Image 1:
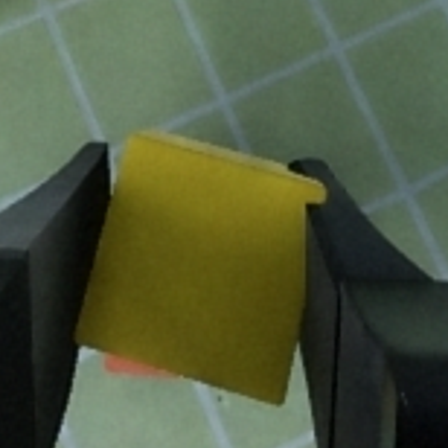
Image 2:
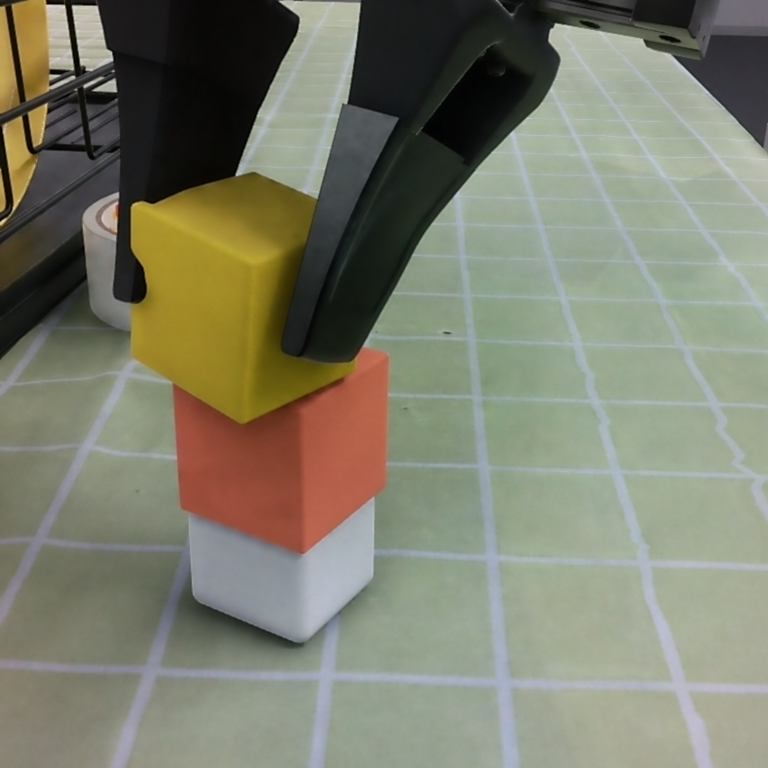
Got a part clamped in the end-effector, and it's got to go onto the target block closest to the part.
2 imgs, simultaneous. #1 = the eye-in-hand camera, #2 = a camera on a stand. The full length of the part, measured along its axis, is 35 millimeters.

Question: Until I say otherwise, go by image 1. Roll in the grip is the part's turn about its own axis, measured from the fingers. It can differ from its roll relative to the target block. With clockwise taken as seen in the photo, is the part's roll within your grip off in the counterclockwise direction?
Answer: No
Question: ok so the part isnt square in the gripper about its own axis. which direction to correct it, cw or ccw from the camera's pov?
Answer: ccw
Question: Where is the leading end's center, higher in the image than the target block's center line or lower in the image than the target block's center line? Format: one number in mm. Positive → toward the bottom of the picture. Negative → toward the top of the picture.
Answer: -12.2
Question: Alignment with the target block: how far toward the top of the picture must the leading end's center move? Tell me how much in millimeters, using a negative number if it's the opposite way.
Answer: -12.2
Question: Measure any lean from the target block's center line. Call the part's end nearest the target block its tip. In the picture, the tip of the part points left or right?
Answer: right
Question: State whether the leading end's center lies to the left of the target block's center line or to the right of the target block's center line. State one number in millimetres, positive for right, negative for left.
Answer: 2.1
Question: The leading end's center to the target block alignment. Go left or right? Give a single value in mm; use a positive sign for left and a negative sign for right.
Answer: 2.1
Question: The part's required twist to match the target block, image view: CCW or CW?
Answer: CCW
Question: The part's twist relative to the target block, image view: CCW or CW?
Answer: CW
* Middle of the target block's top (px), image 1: (196, 288)
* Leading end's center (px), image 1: (207, 229)
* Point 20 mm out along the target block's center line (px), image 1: (204, 319)
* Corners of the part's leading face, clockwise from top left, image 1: (149, 127), (305, 170), (269, 339), (106, 290)
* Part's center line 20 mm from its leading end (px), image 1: (204, 247)
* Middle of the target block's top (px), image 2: (282, 360)
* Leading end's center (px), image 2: (244, 365)
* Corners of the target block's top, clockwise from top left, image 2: (168, 370), (266, 318), (391, 351), (301, 410)
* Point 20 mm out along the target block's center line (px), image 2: (280, 275)
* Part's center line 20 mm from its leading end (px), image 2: (248, 280)
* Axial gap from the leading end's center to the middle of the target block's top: 3.2 mm
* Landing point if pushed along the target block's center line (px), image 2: (244, 379)
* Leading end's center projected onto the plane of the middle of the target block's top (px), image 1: (205, 226)
